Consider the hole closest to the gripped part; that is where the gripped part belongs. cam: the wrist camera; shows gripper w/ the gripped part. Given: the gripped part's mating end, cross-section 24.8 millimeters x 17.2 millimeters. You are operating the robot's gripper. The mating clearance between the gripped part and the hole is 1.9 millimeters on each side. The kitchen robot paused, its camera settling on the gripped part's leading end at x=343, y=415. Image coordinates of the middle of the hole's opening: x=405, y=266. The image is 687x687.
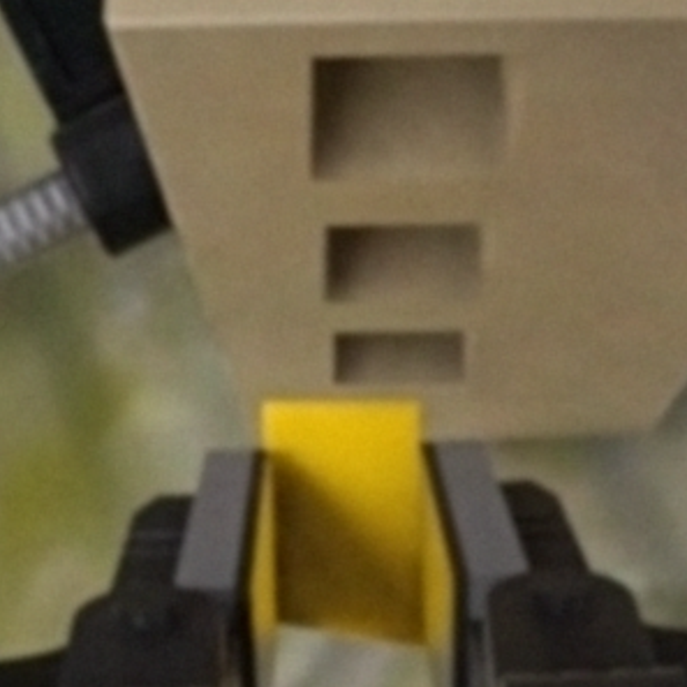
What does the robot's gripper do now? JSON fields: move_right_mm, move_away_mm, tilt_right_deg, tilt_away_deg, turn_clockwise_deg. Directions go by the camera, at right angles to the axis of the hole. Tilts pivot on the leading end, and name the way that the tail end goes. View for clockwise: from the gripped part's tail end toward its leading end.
{"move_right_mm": 7.6, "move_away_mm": 5.6, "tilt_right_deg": 0, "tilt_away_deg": -6, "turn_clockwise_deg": -1}
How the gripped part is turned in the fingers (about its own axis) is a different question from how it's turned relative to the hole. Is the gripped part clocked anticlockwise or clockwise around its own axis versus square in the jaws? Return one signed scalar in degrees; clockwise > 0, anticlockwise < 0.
-1
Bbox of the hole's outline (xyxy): [315, 222, 498, 303]
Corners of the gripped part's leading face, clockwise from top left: x=262, y=400, x=421, y=399, x=413, y=428, x=275, y=428
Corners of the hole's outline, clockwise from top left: x=315, y=225, x=498, y=222, x=482, y=301, x=324, y=303
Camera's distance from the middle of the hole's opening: 18.3 cm
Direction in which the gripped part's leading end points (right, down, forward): [0.01, -0.95, 0.30]
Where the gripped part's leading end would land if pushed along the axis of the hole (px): x=342, y=251
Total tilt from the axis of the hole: 6°
